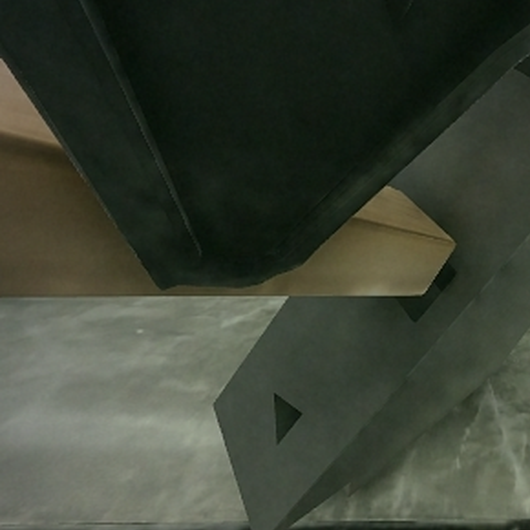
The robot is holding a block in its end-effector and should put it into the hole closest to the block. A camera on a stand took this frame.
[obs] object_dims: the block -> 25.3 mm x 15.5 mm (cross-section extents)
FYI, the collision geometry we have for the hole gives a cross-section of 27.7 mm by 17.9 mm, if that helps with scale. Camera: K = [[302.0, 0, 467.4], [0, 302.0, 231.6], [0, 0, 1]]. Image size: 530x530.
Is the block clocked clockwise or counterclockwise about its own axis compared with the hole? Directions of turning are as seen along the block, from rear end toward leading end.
Counterclockwise
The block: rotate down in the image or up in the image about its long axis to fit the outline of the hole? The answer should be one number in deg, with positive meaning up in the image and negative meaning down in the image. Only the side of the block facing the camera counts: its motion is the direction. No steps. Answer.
-4
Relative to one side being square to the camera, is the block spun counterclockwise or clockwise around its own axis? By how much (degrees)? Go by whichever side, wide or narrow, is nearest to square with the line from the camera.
Clockwise, 27°
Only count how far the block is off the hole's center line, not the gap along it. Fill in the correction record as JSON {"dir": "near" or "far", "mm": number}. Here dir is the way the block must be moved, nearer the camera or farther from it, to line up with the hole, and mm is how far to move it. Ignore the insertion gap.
{"dir": "far", "mm": 4}
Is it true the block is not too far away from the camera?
Yes
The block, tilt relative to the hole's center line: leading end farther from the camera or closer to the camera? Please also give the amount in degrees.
Closer, 7°
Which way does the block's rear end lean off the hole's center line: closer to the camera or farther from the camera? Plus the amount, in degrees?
Farther, 7°
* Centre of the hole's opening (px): [405, 262]
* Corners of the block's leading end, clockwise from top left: [402, 190], [459, 244], [424, 297], [374, 237]
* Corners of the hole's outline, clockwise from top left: [396, 205], [457, 272], [414, 324], [362, 252]
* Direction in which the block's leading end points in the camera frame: [0.55, 0.17, 0.82]
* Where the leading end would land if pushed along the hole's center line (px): [421, 242]
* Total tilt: 7°
